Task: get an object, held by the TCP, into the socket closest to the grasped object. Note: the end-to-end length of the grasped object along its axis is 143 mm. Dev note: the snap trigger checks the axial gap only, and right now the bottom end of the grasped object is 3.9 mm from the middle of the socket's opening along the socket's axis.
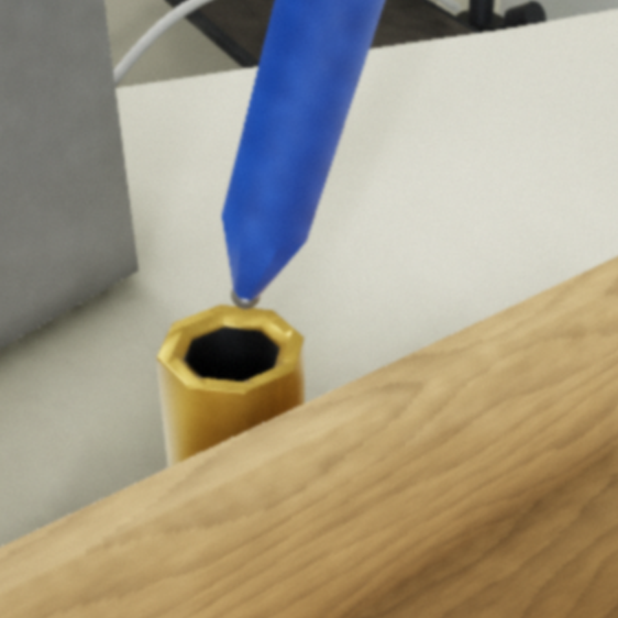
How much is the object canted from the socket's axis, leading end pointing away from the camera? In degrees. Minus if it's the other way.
10
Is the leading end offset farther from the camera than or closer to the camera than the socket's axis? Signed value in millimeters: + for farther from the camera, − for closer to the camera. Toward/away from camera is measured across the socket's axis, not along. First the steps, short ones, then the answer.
Leading end at (242, 304), socket at (232, 345)
Gap along the axis ≈ 3.9 mm
Pushed straight in, it lands at (244, 329)
Its miss has a component of 15.9 px farther from the camera
Scale that way ≈ 4.88 px/mm
Offset = 15.9 / 4.88 = 3.3 mm
Answer: 3.3
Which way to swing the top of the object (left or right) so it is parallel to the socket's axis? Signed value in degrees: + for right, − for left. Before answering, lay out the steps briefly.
Leading end at (242, 304)
30 mm back along its center line: (297, 115)
If it were straight, that would be at (231, 84)
The difference has a component of 63.4 px right
At about 9.46 px/mm, that's 63.4 / 9.46 = 6.7 mm
Its top leans asin(6.7 / 30) = 13° that way, so its leading end points left
Answer: -13
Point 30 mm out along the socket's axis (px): (219, 131)
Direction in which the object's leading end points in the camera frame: [-0.37, 0.66, 0.65]
